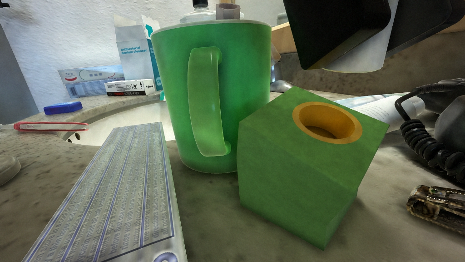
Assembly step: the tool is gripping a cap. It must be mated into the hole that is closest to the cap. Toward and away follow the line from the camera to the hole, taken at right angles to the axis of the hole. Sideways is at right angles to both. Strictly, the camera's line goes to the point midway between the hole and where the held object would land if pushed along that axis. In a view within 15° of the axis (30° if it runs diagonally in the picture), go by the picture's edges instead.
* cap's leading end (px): (347, 66)
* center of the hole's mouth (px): (325, 120)
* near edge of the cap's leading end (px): (342, 73)
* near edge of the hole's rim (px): (319, 135)
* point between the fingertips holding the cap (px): (373, 48)
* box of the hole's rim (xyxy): [298, 104, 355, 138]
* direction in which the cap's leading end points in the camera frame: [0.06, 0.85, 0.52]
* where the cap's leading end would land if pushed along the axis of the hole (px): (321, 123)
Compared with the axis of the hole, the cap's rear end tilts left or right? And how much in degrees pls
11 deg left
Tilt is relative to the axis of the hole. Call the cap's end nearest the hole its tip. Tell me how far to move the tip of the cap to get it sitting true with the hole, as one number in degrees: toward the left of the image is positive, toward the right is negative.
11°
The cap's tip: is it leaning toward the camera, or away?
toward
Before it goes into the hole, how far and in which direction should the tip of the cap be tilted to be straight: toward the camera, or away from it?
6° away from the camera
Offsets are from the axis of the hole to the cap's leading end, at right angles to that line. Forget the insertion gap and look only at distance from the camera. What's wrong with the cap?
Too close to the camera.
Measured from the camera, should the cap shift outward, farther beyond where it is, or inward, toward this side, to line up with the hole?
Outward
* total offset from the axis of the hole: 3 mm
